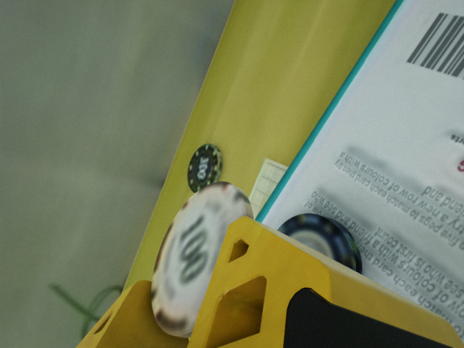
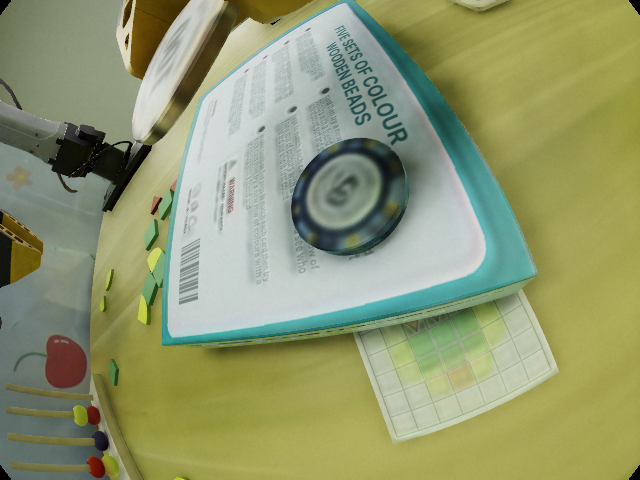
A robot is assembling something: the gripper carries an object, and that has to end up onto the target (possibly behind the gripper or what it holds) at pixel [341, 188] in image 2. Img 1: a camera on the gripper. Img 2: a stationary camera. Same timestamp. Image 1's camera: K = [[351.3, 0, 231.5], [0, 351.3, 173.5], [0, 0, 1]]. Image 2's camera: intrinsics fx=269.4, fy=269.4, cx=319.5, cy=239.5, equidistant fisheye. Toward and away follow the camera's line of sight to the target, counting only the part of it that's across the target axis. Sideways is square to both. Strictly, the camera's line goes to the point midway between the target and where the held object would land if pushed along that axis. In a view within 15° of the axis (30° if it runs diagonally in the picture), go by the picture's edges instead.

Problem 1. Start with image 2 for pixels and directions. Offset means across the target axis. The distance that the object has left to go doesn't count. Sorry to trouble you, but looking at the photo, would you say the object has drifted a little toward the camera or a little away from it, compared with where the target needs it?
away
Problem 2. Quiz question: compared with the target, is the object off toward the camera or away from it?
Away from it
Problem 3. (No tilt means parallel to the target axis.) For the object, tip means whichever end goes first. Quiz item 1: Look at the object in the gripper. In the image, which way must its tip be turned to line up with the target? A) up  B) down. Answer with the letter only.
B
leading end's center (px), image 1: [202, 255]
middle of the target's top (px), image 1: [303, 264]
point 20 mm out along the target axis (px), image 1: [269, 261]
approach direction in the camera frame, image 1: [0.73, 0.23, 0.64]
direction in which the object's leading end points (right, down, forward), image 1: [0.76, 0.43, 0.49]
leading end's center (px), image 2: [182, 57]
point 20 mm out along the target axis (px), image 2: [305, 154]
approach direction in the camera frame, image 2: [0.52, 0.29, 0.80]
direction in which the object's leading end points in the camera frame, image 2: [0.58, 0.05, 0.81]
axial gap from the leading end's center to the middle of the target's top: 56.9 mm
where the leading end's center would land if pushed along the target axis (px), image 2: [323, 175]
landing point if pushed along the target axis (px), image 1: [325, 267]
